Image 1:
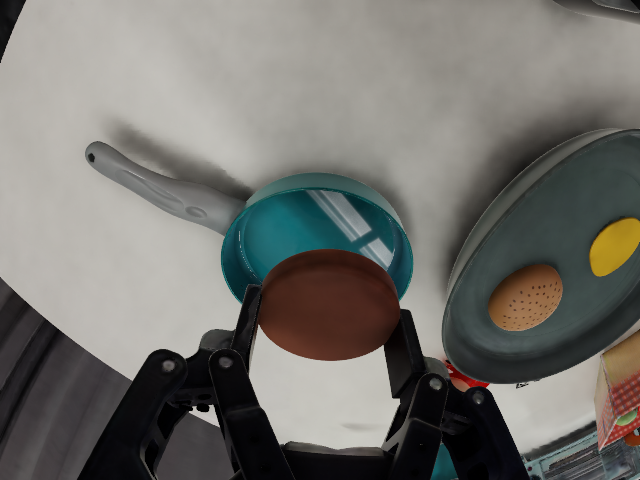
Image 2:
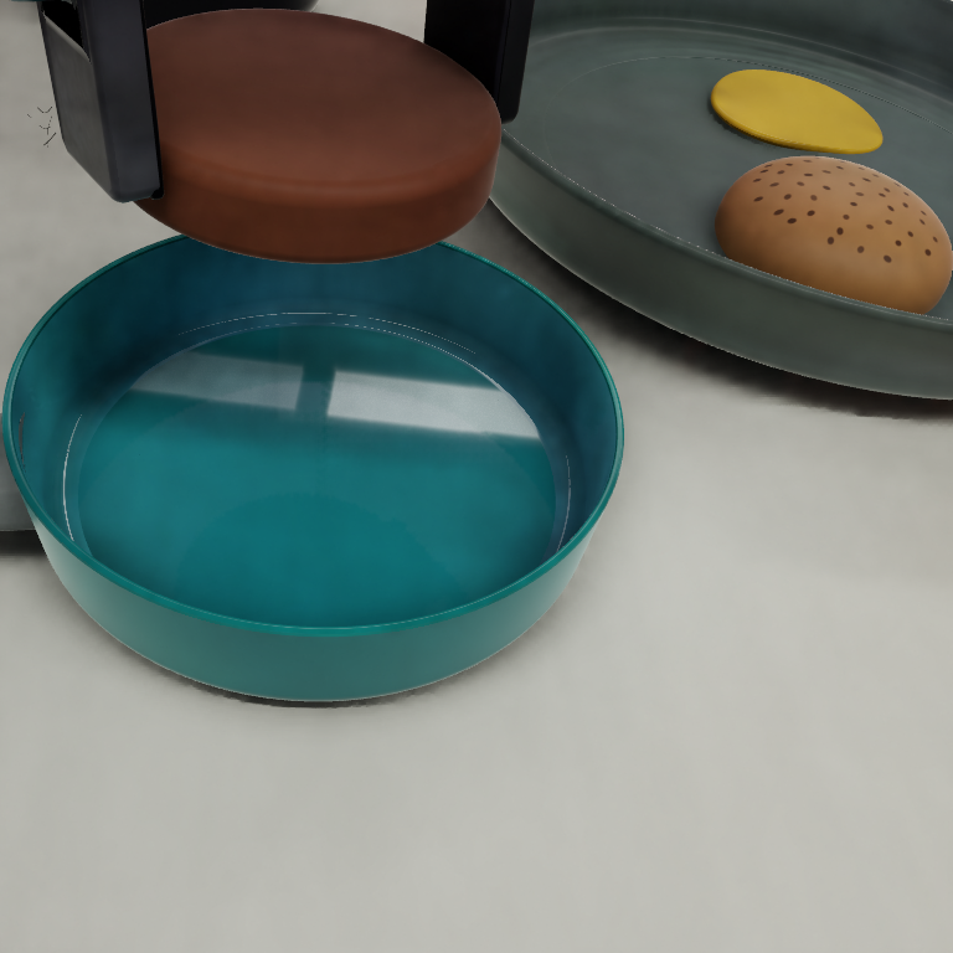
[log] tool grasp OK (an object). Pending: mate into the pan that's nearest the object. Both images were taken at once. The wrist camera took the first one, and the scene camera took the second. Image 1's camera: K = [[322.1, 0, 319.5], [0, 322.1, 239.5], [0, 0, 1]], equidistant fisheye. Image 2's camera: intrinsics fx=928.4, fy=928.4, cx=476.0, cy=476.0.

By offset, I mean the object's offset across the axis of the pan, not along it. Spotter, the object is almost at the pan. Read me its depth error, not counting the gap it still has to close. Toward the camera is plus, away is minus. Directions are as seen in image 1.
+16.4 mm
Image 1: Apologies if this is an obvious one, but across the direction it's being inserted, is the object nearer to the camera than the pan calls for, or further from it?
nearer
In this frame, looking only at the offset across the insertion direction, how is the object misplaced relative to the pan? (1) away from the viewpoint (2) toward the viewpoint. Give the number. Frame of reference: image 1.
2
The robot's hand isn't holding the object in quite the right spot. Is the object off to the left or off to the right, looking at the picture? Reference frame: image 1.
It's off to the right.
